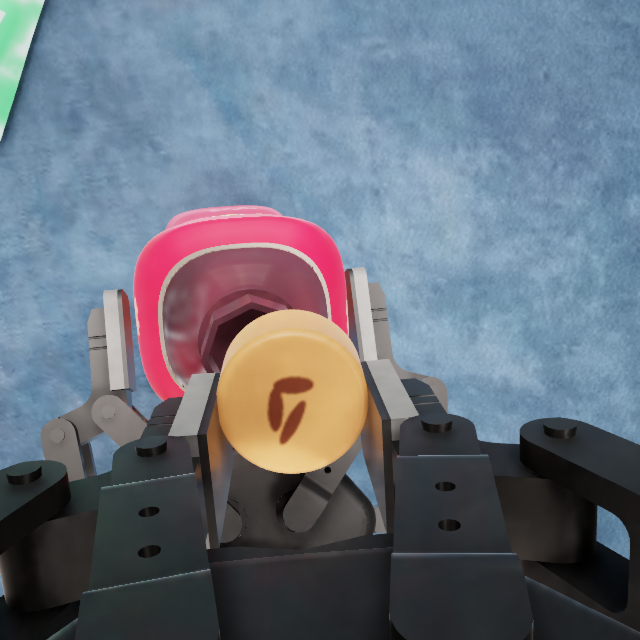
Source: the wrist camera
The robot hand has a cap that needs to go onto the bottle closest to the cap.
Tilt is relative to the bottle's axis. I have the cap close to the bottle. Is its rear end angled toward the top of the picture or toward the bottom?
Bottom
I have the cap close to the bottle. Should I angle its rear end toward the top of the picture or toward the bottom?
Top
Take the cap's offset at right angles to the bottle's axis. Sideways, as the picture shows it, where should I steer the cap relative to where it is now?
Further left
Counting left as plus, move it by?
7 mm
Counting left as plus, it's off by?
-7 mm
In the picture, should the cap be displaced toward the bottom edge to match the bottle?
No
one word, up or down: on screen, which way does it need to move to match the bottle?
up
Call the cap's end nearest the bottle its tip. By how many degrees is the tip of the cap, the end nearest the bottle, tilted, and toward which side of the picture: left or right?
6° to the right
